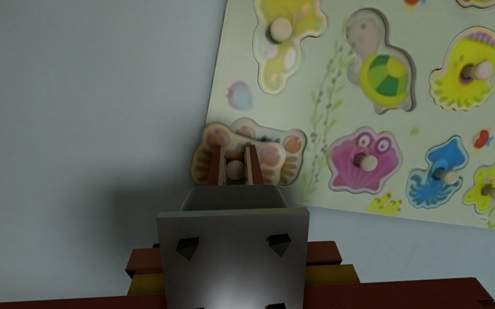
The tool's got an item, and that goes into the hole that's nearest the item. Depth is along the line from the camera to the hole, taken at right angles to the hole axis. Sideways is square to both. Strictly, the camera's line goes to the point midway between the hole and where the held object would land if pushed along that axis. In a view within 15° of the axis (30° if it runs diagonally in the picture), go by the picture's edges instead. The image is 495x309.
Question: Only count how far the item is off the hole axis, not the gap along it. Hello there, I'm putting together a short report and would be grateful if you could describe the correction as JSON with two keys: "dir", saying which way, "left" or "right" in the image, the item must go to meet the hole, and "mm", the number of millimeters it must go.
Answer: {"dir": "right", "mm": 19.1}
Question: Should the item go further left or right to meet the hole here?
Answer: right
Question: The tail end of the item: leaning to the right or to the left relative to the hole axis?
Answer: left
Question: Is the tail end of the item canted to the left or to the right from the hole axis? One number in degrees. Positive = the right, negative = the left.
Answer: -4
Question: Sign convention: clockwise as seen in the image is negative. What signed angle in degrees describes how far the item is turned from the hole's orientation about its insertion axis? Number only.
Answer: -6
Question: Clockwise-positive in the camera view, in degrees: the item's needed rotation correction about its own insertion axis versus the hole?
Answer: -6°
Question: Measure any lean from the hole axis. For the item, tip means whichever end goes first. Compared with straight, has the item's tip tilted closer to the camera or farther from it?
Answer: Farther from the camera.
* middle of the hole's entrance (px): (265, 154)
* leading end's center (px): (238, 163)
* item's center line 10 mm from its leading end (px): (238, 167)
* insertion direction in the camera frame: [-0.15, -0.27, 0.95]
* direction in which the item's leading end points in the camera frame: [-0.06, -0.24, 0.97]
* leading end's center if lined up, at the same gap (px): (267, 156)
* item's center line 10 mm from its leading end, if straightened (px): (240, 168)
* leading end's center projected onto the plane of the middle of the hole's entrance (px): (237, 160)
